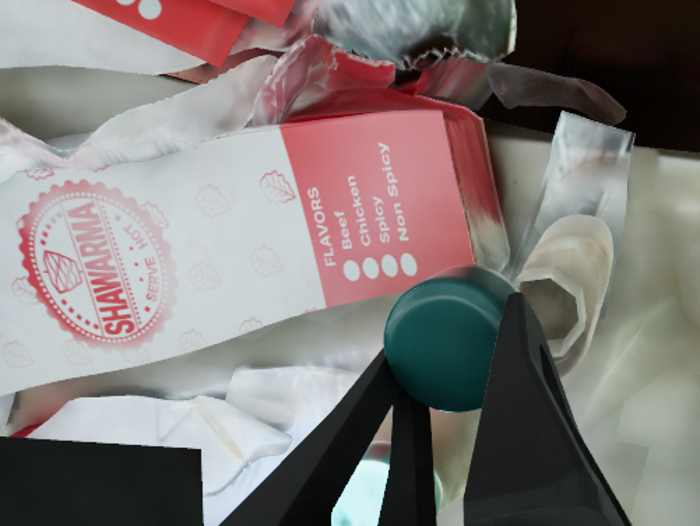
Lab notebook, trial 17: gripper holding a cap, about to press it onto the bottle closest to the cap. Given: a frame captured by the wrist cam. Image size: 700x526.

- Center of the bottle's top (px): [539, 317]
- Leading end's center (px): [471, 326]
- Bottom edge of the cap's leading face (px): [473, 385]
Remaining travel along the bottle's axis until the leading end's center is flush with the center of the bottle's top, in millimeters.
Can't tell exactly when looking along the axis: roughly 22 to 43 mm. A side view would settle it.
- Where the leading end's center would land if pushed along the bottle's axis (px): [491, 305]
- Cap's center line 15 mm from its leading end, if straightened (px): [458, 340]
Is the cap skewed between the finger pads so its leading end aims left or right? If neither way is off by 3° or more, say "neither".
neither
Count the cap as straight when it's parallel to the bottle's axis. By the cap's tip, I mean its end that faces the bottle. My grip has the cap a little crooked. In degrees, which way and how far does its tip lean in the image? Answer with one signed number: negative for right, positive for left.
-3°
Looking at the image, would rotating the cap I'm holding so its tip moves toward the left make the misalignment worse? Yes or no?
No
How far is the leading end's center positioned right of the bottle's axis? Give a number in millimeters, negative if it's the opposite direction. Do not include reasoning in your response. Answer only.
-16.3
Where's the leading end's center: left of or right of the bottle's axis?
Left
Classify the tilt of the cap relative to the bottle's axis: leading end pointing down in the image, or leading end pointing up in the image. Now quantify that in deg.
2° up
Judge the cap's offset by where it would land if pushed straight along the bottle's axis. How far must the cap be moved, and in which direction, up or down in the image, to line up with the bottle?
3.7 mm down
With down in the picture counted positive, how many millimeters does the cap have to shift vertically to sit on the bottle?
3.7 mm
